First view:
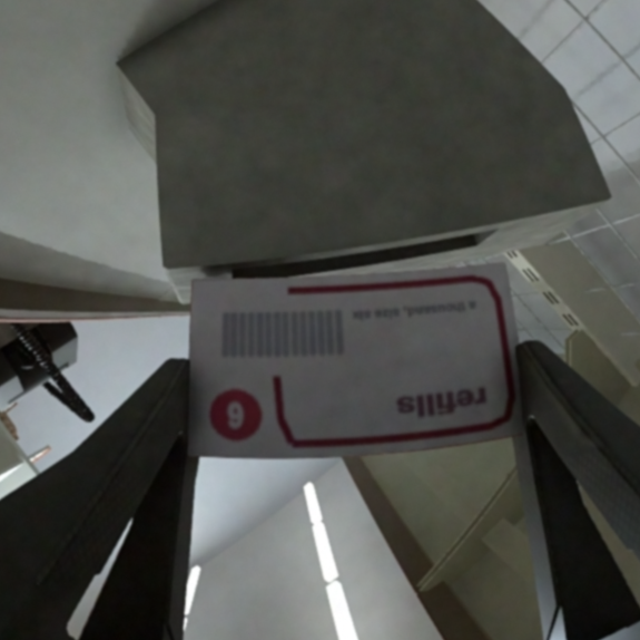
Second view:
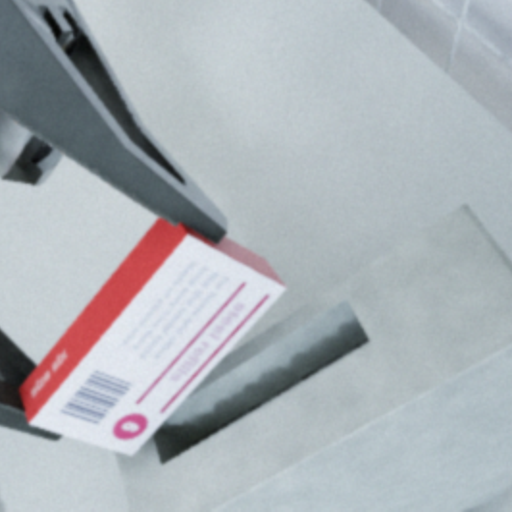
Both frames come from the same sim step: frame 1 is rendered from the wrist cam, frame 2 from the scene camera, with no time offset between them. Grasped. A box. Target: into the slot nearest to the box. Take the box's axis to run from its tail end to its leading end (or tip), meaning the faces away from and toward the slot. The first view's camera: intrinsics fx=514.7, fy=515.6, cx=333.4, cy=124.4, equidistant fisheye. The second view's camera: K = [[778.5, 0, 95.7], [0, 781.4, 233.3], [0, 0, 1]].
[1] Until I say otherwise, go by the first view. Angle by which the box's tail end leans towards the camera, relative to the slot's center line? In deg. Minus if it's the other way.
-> 5
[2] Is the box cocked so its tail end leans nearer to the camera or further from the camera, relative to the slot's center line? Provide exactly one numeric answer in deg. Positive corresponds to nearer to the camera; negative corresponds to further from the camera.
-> 5
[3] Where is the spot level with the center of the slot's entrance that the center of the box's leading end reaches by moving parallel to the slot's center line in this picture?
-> (343, 250)
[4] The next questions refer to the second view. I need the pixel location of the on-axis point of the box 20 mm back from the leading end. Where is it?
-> (144, 337)
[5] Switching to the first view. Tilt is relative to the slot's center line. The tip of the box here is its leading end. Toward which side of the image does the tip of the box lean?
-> Right
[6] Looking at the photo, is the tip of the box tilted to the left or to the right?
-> To the right.
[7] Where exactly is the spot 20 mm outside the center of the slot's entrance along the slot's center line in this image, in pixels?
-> (388, 338)
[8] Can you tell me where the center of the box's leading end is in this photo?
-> (350, 283)
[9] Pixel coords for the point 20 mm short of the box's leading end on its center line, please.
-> (356, 375)
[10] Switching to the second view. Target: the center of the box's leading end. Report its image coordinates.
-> (197, 360)
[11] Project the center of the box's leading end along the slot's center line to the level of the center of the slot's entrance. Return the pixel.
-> (212, 368)
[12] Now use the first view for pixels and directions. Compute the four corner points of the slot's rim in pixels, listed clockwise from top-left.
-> (231, 269), (499, 228), (477, 245), (231, 284)
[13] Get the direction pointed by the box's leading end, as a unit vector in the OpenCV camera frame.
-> [-0.05, -0.83, 0.55]
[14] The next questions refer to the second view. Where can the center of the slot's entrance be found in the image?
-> (250, 384)
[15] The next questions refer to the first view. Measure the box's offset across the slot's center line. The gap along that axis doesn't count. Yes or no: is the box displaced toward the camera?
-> Yes
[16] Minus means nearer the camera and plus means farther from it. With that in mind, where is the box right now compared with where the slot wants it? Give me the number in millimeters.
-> -13 mm
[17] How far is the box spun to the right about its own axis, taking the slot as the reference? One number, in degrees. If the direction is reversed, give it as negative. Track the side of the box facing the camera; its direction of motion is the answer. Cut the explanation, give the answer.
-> -10
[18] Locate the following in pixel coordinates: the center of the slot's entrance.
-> (369, 258)
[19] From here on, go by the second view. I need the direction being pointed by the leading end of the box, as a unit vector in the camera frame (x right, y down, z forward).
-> [0.76, 0.37, 0.53]
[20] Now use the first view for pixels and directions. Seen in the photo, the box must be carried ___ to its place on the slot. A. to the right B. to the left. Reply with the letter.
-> A
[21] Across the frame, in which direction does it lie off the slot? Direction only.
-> left
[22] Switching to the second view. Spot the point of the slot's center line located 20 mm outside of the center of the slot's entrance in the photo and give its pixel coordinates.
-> (209, 359)
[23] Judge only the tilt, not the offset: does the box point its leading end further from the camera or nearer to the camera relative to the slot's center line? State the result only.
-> nearer
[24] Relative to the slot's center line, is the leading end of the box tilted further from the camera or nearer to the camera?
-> nearer
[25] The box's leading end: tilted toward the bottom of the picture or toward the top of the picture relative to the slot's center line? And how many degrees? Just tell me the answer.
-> 6° up
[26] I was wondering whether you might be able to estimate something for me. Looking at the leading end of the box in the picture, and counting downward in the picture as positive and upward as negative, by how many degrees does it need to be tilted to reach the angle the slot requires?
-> +6°
